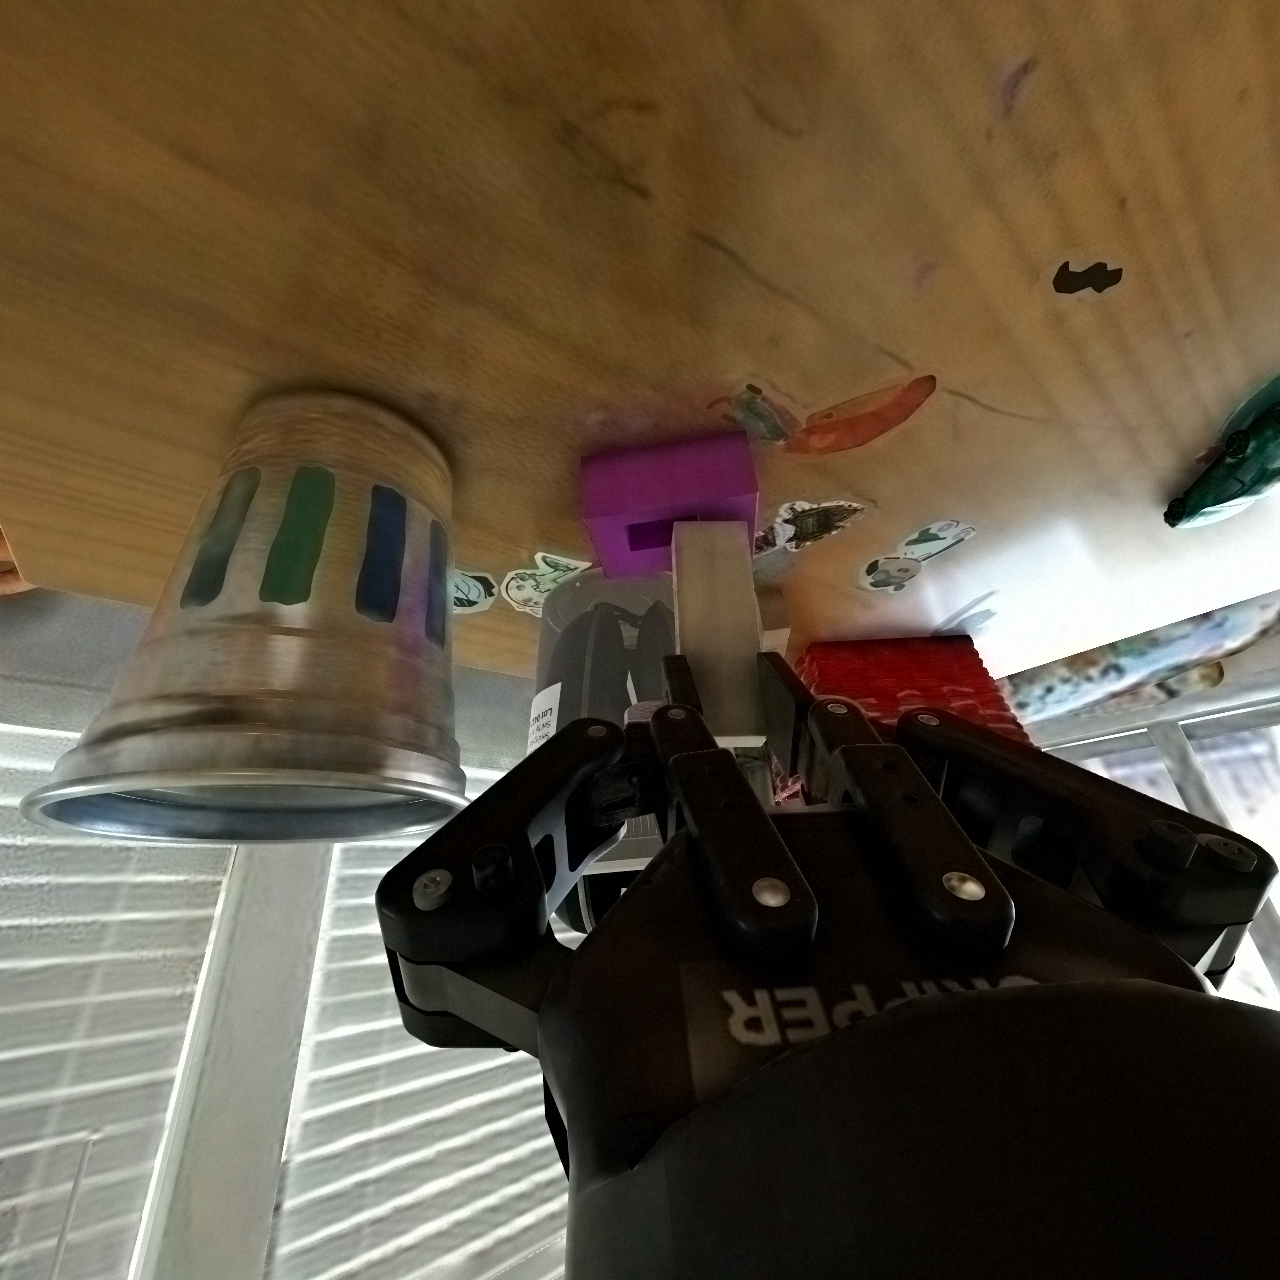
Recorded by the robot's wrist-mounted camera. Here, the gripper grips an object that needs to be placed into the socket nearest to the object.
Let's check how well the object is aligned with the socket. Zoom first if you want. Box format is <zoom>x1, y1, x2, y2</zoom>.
<zoom>520, 390, 960, 830</zoom>
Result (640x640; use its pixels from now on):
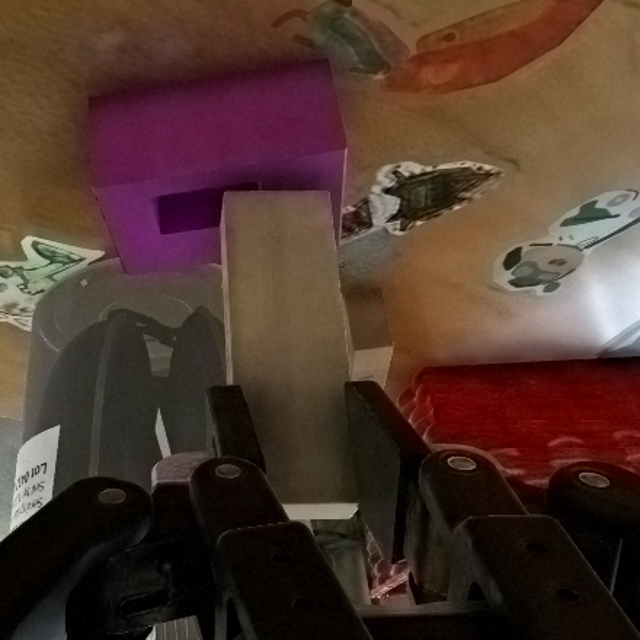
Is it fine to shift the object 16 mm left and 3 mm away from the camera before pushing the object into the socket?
No. Swing the object's back end 3.6 degrees right, pivoting on its leading end. Roll it 8.9 degrees counterclockwise, as seen from its back end. Then make that move, and push it straight in.
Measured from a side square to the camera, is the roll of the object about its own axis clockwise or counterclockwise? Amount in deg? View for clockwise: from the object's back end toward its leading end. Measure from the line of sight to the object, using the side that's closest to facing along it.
clockwise, 9.6 degrees
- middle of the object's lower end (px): [273, 207]
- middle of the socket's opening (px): [208, 209]
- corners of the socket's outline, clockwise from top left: [149, 197], [260, 180], [263, 219], [160, 235]
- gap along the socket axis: 5 mm
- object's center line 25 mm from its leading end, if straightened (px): [286, 295]
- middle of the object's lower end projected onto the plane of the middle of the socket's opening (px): [270, 192]
